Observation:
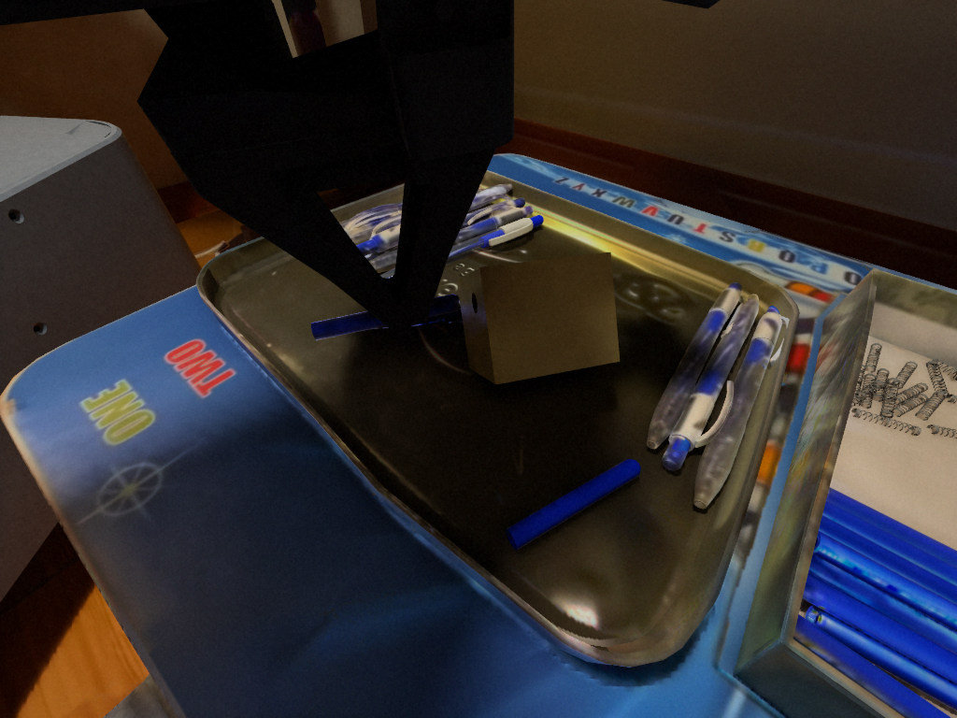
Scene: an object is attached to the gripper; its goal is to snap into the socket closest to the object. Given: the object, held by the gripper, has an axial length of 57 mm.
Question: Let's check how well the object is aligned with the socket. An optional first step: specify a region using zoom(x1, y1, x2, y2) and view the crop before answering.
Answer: zoom(420, 250, 520, 350)
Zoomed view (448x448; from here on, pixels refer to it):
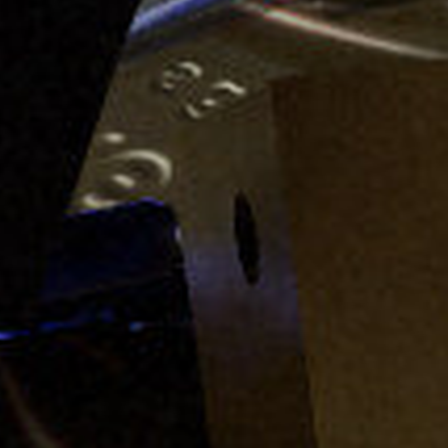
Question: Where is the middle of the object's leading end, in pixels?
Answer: (178, 233)
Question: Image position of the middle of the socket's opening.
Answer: (246, 238)
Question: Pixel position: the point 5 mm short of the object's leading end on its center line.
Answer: (124, 244)
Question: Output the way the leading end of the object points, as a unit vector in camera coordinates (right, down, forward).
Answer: [0.96, -0.23, 0.16]
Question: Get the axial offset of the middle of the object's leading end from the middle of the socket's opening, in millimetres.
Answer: 4 mm
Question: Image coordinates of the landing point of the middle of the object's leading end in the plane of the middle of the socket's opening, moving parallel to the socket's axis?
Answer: (219, 227)
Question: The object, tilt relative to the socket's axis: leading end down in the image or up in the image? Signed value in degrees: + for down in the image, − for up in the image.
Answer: -4
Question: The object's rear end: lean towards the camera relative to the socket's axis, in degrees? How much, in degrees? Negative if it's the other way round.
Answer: -3
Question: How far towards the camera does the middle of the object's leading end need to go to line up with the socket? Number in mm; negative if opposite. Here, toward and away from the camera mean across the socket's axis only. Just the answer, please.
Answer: +10
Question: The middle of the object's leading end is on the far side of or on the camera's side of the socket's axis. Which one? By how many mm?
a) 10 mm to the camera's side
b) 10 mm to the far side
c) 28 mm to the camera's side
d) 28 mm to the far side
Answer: b
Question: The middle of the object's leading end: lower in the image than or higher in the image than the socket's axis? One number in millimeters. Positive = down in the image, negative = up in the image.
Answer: -1
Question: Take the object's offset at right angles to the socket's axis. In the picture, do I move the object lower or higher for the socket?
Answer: Move it lower in the picture.
